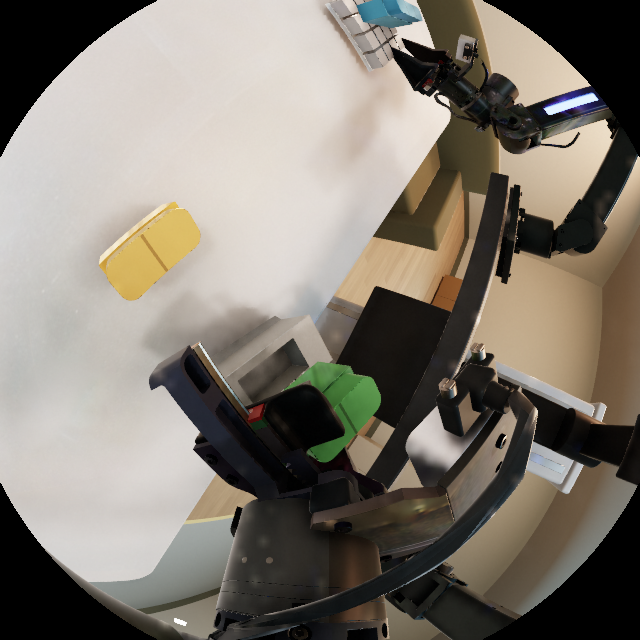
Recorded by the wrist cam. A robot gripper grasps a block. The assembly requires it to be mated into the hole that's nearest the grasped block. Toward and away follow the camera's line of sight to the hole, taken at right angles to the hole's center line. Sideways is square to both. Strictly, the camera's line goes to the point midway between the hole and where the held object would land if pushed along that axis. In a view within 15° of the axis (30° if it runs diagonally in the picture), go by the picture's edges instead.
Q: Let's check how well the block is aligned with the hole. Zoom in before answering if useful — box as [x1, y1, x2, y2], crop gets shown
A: [190, 290, 410, 510]
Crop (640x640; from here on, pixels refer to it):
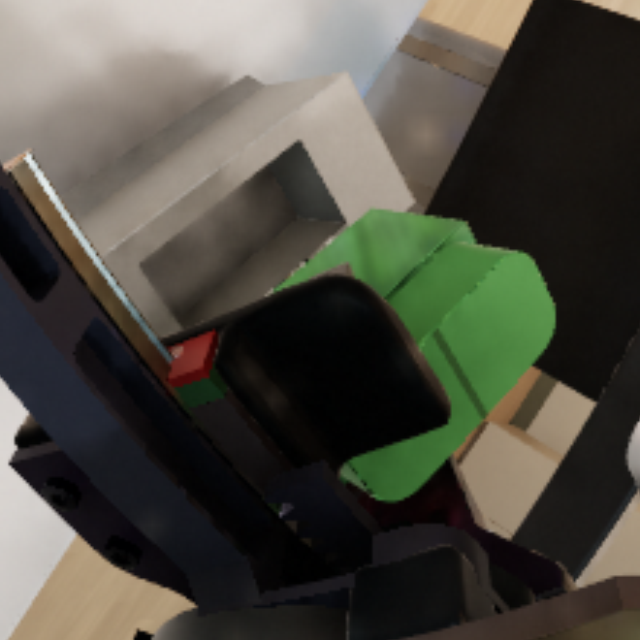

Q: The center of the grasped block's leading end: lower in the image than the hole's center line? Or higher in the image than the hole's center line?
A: Lower

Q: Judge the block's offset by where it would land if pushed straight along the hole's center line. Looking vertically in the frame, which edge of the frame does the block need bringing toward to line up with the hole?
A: The top edge

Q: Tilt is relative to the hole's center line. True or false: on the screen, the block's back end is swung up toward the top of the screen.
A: False

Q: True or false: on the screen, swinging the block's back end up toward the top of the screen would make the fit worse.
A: False

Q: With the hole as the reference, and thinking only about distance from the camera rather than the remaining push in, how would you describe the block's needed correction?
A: Closer to the camera

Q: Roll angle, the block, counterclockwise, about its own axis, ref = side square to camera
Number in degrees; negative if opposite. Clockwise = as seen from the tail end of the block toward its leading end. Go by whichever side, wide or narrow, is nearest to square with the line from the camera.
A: -29.2

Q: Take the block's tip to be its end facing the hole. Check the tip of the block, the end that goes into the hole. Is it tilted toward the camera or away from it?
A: Away from it
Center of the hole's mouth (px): (250, 243)
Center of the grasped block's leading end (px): (318, 319)
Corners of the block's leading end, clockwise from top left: (198, 350), (372, 206), (419, 289), (263, 433)
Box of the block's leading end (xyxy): [198, 206, 419, 433]
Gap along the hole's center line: 25.9 mm
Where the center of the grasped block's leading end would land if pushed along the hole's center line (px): (269, 304)
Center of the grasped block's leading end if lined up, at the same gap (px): (298, 252)
